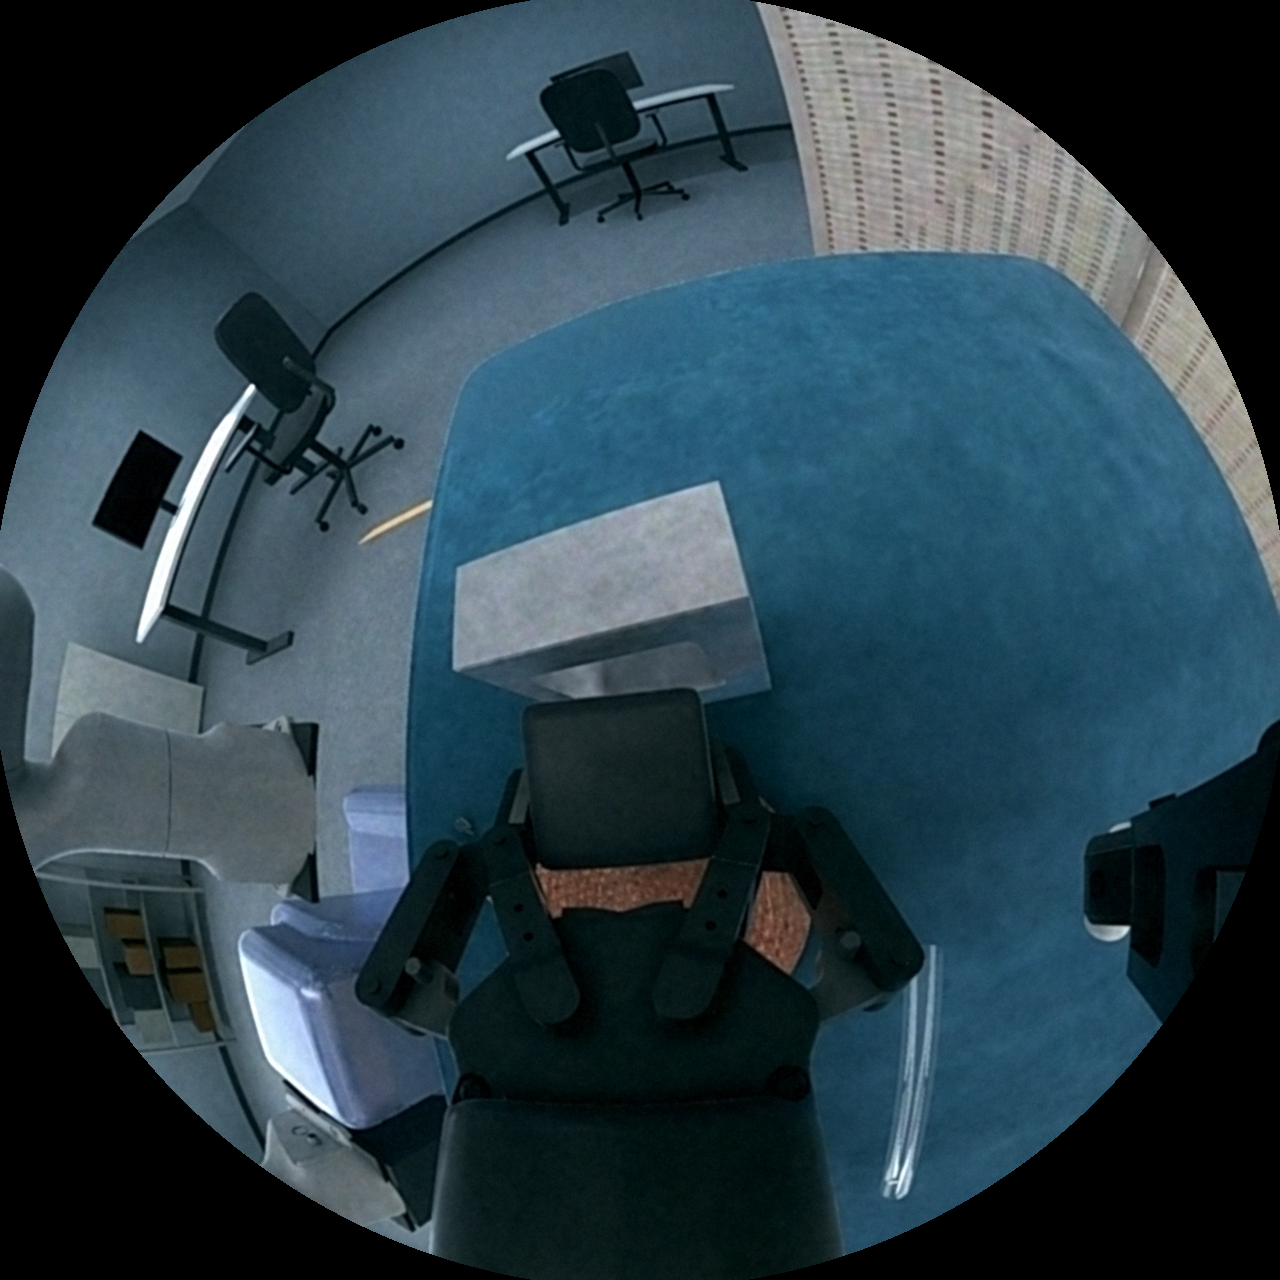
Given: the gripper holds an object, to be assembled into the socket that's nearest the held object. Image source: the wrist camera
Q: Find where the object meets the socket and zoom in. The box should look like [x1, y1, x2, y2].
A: [410, 570, 810, 970]
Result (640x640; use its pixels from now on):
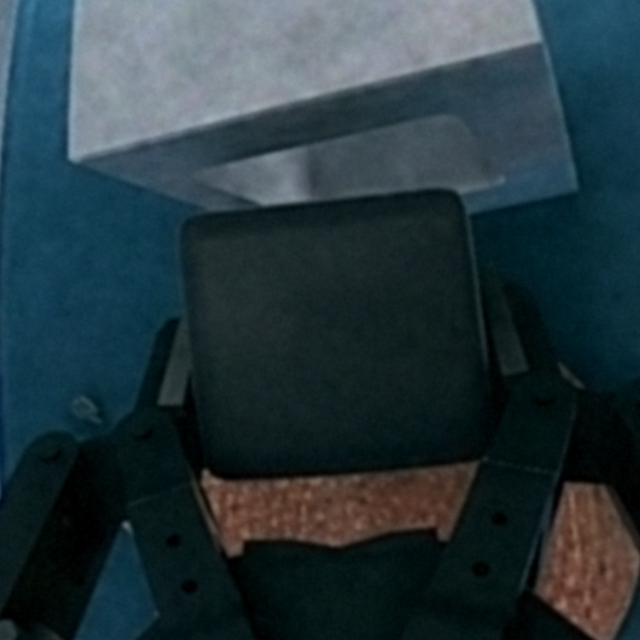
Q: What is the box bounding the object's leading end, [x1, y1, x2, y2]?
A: [176, 174, 455, 235]
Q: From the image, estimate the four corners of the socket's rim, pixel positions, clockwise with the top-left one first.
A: [179, 173], [455, 110], [508, 183], [308, 223]
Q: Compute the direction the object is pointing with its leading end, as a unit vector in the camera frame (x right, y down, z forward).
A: [-0.13, -0.96, 0.25]
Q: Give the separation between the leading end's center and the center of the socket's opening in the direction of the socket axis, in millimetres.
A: 6.5
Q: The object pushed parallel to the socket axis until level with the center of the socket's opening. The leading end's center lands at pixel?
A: [327, 184]
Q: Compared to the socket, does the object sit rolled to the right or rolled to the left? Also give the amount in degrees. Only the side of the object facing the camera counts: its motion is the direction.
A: 16° right
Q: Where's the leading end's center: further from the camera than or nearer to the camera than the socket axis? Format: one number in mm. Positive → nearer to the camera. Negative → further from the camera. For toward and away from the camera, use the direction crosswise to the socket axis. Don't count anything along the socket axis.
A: -0.1
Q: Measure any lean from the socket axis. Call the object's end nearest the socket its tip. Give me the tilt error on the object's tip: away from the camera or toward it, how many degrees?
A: Toward the camera, 6°
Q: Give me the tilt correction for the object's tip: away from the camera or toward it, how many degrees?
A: Away from the camera, 6°
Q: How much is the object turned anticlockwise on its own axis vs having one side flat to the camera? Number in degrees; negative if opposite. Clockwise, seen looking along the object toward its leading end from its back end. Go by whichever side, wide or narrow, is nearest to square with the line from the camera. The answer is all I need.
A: 5
